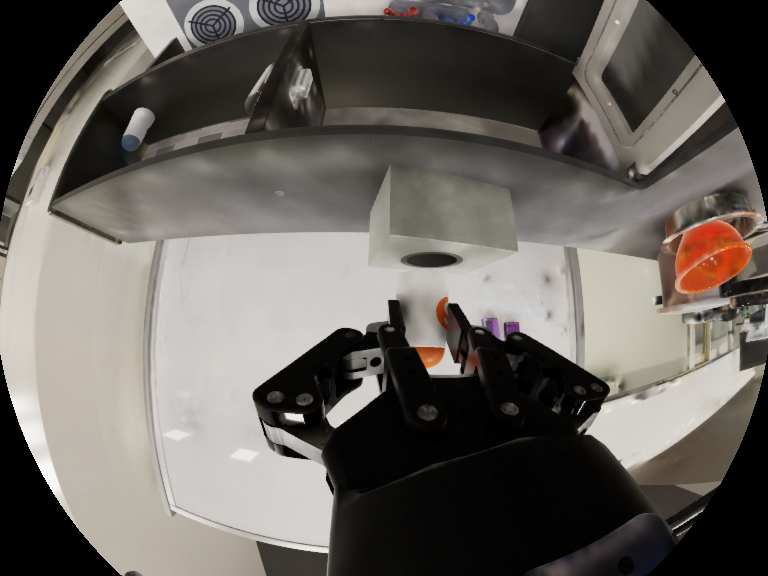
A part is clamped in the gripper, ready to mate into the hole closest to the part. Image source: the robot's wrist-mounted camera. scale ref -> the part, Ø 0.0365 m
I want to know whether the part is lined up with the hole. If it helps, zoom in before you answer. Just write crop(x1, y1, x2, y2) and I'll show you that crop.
crop(300, 190, 520, 410)
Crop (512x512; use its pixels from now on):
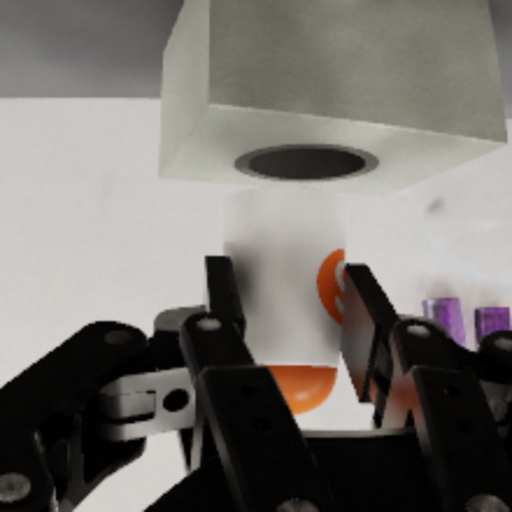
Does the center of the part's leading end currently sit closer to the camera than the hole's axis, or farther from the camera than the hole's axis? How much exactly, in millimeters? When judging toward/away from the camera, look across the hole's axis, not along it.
Can't tell exactly from this view: somewhere between 28 mm closer and 16 mm closer. A closer look or another angle would help.
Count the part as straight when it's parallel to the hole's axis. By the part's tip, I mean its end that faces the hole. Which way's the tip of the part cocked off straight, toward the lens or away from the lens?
Away
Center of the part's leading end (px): (284, 206)
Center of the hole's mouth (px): (306, 165)
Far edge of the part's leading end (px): (285, 223)
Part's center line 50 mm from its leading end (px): (281, 388)
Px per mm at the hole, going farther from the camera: 0.8
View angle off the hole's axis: 75°
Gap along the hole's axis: 17 mm
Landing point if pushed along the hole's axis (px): (283, 147)
